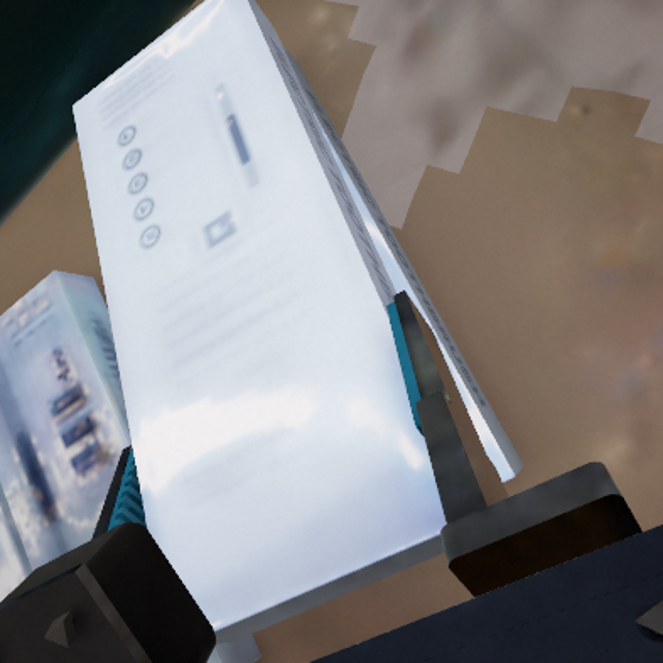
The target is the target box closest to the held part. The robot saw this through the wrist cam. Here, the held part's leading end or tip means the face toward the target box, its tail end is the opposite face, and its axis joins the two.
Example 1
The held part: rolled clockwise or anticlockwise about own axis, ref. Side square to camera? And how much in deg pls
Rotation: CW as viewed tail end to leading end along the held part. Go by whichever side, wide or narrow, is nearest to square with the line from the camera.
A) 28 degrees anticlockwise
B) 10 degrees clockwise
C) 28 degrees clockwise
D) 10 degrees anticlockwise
C
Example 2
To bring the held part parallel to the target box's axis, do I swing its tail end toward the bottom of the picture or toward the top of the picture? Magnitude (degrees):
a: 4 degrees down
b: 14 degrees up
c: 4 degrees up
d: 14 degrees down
d
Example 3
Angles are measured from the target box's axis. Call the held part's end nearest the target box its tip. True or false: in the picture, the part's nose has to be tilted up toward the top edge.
True
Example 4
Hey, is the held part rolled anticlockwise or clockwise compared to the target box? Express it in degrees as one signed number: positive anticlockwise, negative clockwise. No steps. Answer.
-1
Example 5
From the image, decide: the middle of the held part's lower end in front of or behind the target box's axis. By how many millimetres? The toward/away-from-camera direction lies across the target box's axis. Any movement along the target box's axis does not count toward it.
in front, 8.8 mm
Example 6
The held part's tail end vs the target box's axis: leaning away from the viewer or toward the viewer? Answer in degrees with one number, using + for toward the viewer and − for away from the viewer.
-9
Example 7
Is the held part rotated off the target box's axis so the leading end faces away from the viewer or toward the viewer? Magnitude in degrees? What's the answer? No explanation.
toward, 9 degrees
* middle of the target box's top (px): [294, 286]
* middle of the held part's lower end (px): [257, 280]
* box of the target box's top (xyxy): [130, 28, 517, 567]
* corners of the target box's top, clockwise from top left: [130, 145], [268, 28], [517, 477], [322, 567]
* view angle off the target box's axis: 27 degrees
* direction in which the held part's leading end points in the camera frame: [0.46, 0.32, 0.83]
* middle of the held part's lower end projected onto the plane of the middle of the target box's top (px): [311, 294]
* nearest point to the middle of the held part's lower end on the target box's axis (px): [238, 270]
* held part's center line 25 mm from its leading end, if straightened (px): [219, 270]
